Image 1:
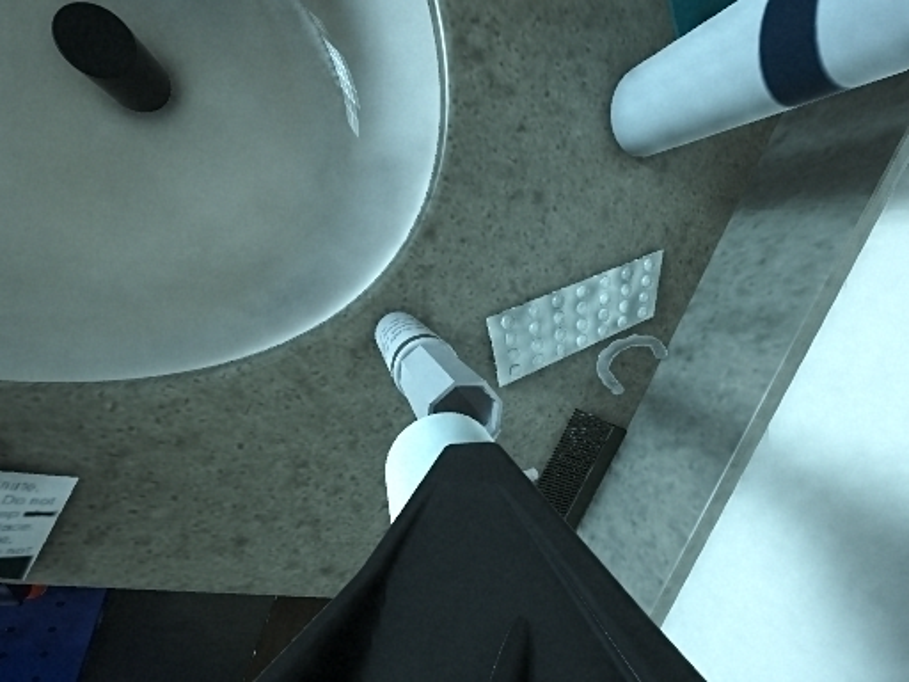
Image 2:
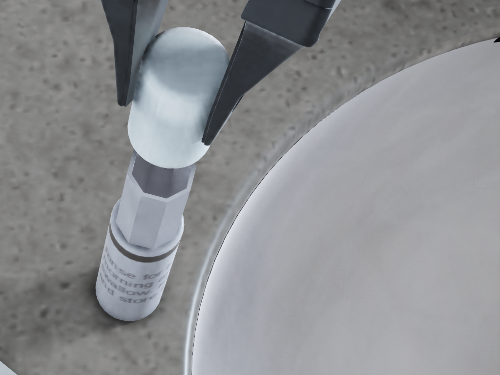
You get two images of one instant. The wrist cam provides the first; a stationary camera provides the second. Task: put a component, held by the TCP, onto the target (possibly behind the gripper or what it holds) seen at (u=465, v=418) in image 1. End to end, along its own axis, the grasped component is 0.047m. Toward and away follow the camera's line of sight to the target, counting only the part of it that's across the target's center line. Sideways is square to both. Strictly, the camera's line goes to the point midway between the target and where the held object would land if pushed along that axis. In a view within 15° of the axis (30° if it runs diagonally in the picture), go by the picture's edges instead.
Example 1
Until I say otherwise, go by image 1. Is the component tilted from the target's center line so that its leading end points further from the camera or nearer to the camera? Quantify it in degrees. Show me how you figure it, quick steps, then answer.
Leading end at (439, 458)
10 mm back along its center line: (448, 482)
If it were straight, that would be at (450, 480)
The difference has a component of 0.6 px further from the camera
At about 3.26 px/mm, that's 0.6 / 3.26 = 0.2 mm
Its rear end leans asin(0.2 / 10) = 1° that way, so its leading end points nearer to the camera
Final answer: 1 deg nearer
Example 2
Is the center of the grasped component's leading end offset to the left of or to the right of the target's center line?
left
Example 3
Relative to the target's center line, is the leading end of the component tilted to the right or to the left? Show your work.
Leading end at (439, 458)
10 mm back along its center line: (448, 482)
If it were straight, that would be at (450, 480)
The difference has a component of 2.8 px to the left
At about 4.12 px/mm, that's 2.8 / 4.12 = 0.7 mm
Its rear end leans asin(0.7 / 10) = 4° that way, so its leading end points to the right
Final answer: right
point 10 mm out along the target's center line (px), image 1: (478, 435)
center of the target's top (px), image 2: (161, 170)
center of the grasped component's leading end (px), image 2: (169, 134)
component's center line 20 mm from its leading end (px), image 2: (176, 104)
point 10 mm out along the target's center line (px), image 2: (165, 158)
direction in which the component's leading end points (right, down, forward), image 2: [-0.18, 0.47, 0.86]
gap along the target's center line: 4.4 mm
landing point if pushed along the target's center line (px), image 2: (167, 139)
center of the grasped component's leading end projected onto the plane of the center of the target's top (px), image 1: (435, 449)
